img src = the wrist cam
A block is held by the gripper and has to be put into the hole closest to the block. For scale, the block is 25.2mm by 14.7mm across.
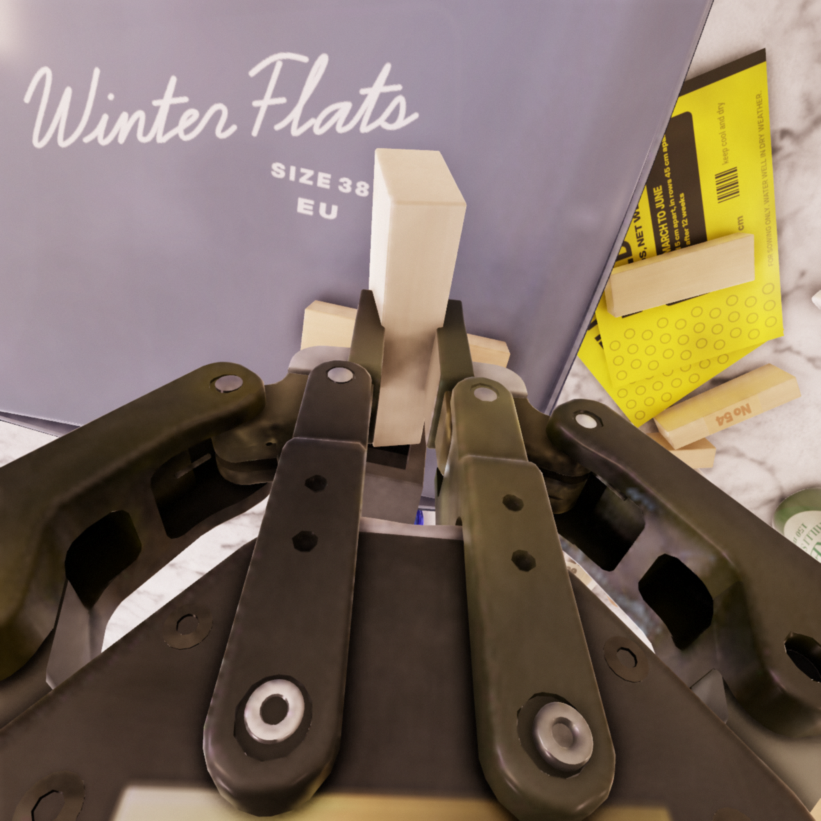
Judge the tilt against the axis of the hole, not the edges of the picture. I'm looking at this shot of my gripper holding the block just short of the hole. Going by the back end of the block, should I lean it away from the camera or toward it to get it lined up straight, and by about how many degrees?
Away from the camera, 23°
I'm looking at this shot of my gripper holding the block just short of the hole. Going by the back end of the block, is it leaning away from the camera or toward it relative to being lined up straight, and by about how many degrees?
Toward the camera, 23°
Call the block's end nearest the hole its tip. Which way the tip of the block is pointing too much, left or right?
It points too much to the right.
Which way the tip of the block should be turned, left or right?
It should be turned to the left.
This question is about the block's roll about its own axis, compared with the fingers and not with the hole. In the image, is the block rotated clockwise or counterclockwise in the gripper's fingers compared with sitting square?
counterclockwise
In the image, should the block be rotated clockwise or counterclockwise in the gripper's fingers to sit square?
clockwise
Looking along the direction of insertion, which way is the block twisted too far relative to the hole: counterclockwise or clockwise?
counterclockwise
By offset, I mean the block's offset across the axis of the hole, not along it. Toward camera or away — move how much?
6 mm toward the camera.
